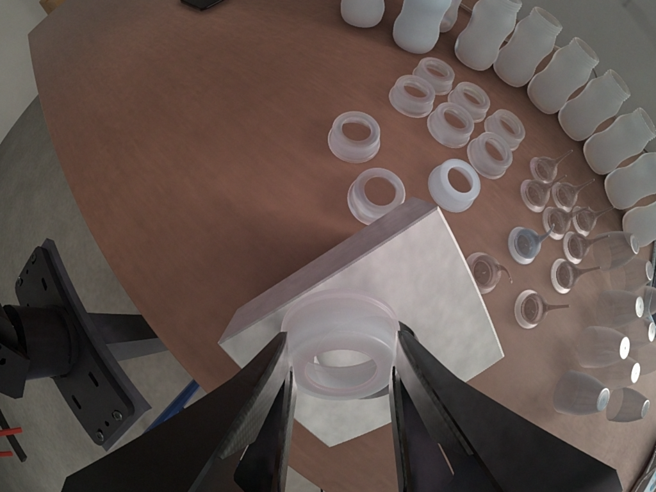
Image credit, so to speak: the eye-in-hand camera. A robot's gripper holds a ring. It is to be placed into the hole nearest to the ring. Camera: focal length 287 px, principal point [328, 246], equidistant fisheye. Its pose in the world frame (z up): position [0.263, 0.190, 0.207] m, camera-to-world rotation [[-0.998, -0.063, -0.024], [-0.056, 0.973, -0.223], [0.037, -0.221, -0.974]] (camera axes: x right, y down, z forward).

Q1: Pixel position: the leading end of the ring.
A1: [340, 334]
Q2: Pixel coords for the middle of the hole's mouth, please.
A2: [368, 362]
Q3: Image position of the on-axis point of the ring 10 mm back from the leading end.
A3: [340, 354]
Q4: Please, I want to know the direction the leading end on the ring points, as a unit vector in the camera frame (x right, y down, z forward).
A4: [0.01, -0.48, 0.88]
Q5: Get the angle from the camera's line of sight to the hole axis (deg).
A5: 39
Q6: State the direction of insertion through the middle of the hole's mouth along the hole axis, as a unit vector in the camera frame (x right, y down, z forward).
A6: [-0.01, -0.26, 0.96]
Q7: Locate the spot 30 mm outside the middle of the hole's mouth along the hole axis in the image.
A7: [379, 413]
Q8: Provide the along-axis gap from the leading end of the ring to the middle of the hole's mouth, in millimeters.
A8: 6
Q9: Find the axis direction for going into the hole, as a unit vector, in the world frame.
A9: [0.00, -0.47, -0.88]
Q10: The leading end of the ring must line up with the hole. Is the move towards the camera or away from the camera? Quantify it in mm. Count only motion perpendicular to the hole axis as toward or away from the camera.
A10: 21 mm away
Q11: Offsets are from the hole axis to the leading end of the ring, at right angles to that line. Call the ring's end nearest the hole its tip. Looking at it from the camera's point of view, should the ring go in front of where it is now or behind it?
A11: behind
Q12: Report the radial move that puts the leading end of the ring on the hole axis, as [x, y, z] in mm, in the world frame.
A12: [-14.0, 15.8, -8.5]
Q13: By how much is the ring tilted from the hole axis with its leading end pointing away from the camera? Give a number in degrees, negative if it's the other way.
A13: -13
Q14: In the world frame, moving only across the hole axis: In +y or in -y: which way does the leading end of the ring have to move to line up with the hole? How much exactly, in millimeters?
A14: 16 mm +y
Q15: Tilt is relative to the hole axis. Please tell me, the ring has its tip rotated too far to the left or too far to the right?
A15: Too far to the right.
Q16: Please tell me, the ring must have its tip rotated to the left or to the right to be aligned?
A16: To the left.
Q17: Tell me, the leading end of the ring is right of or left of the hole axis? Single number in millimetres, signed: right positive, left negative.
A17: -9
